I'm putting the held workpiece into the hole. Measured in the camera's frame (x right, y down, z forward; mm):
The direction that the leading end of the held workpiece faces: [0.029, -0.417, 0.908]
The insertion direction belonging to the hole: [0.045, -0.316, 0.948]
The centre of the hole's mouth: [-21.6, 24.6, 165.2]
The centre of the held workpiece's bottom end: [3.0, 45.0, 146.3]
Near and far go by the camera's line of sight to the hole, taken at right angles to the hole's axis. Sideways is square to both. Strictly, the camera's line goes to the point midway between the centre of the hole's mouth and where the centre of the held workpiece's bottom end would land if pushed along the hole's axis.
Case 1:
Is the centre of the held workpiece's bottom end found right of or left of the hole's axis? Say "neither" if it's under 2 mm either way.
right

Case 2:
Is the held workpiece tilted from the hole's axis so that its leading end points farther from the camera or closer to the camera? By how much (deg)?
6 degrees closer

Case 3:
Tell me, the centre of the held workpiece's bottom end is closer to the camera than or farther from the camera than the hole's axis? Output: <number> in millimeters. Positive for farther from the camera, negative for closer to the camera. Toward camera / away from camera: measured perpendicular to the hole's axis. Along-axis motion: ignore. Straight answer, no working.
+8

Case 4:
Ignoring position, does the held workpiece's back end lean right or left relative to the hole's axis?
right
